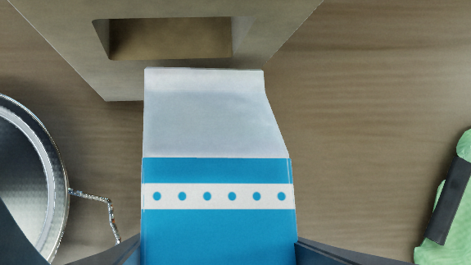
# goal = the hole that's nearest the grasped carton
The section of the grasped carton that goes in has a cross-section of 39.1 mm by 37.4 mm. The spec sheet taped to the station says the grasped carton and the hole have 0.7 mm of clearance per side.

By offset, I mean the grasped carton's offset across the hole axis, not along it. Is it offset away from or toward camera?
Away
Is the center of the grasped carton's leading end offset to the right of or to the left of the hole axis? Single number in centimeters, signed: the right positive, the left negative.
0.9
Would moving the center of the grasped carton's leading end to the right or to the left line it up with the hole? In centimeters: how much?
0.9 cm left
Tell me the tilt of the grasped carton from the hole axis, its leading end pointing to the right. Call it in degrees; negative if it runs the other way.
0.9
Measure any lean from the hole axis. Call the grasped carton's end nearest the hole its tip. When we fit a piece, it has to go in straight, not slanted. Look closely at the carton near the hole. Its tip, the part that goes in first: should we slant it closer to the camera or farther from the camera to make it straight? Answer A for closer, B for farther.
A
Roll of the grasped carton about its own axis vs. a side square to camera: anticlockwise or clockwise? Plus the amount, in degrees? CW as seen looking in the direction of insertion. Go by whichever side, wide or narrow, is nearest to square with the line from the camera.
7.6 degrees clockwise
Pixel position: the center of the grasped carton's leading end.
x=204, y=68
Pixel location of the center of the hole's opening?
x=172, y=41
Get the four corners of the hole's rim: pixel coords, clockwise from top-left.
x=86, y=19, x=257, y=15, x=233, y=57, x=110, y=60
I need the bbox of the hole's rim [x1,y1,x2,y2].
[86, 15, 257, 60]
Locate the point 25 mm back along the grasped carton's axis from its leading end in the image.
x=206, y=146
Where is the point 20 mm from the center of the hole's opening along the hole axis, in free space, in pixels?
x=174, y=112
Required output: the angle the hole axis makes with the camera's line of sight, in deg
73.0
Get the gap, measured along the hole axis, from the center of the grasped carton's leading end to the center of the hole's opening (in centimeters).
0.4
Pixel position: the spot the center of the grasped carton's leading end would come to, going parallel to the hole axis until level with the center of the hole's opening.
x=203, y=56
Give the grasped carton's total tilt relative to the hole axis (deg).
4.7
